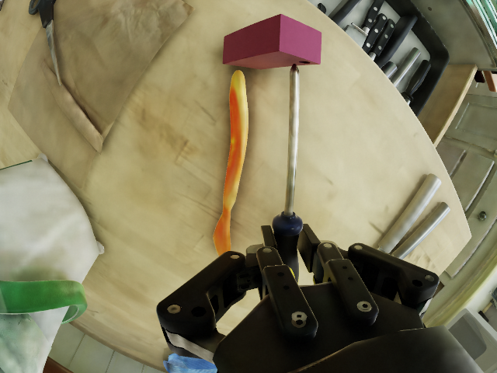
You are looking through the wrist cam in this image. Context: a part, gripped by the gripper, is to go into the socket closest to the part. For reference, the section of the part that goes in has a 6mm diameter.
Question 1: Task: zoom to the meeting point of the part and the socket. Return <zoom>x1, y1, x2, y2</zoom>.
<zoom>260, 40, 360, 140</zoom>
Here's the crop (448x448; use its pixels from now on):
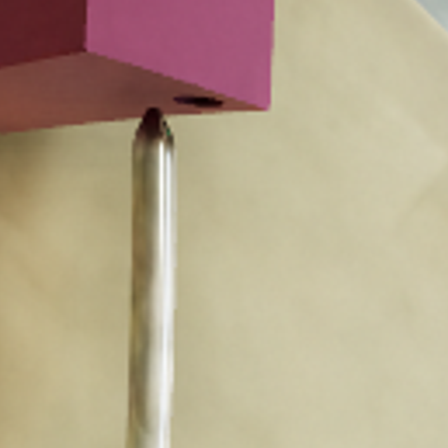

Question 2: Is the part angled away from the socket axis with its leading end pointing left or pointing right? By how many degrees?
left, 3°

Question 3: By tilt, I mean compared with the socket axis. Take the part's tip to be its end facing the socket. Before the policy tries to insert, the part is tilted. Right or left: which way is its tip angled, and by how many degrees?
Left, 3 degrees

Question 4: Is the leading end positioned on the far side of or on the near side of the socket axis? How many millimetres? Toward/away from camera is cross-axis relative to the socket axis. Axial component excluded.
Unclear from this view: somewhere between 8 mm to the near side and 3 mm to the far side. I'd look again from closer, or from another side.

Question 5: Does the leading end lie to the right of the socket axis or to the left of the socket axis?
left

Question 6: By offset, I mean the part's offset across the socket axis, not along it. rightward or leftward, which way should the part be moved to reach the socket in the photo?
rightward

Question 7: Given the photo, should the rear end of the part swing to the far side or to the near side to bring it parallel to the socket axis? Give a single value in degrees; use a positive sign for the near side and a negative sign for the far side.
0

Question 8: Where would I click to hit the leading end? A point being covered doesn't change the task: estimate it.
(153, 108)

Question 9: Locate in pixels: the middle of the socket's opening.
(198, 101)

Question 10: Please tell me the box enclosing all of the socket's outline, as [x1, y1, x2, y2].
[173, 95, 224, 106]

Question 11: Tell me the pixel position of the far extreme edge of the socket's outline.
(197, 106)

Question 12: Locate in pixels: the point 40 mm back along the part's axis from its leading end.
(150, 395)

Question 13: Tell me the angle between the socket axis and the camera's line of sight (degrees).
78°

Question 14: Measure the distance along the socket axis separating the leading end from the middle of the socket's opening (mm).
2 mm

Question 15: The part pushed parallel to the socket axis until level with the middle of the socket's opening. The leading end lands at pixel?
(154, 97)
